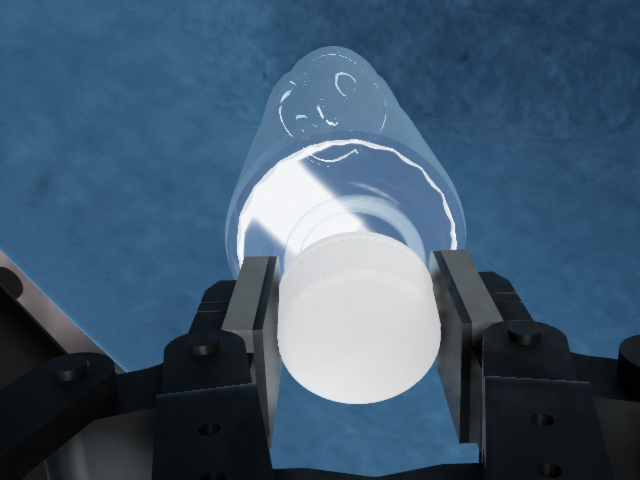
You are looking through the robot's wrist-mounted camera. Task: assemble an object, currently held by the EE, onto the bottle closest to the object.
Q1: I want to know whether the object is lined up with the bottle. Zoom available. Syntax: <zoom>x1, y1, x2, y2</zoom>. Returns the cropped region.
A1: <zoom>170, 140, 490, 460</zoom>
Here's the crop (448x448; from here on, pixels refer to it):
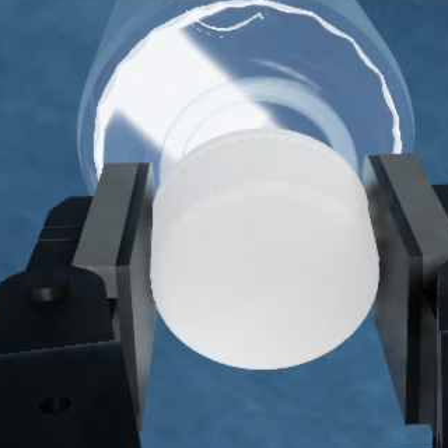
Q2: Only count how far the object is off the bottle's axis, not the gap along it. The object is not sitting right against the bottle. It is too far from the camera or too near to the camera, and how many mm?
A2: Too far from the camera, by 2 mm.
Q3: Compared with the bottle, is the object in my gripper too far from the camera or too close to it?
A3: It's too far from the camera.
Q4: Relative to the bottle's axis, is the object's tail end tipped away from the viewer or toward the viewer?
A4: Away
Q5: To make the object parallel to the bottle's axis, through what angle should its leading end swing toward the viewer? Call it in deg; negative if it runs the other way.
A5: -9
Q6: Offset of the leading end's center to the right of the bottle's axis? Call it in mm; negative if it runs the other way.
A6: 0
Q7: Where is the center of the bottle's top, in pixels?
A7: (258, 179)
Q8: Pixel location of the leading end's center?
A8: (259, 223)
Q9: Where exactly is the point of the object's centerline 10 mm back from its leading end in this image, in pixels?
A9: (263, 263)
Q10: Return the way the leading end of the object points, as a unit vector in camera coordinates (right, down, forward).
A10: [-0.01, -0.47, 0.88]
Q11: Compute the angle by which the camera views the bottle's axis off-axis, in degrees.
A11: 21
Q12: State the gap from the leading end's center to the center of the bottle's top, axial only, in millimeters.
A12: 13
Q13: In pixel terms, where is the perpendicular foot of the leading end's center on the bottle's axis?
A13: (261, 211)
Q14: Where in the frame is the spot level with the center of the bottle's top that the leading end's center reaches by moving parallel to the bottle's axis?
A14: (256, 191)
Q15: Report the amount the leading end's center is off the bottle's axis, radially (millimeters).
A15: 2
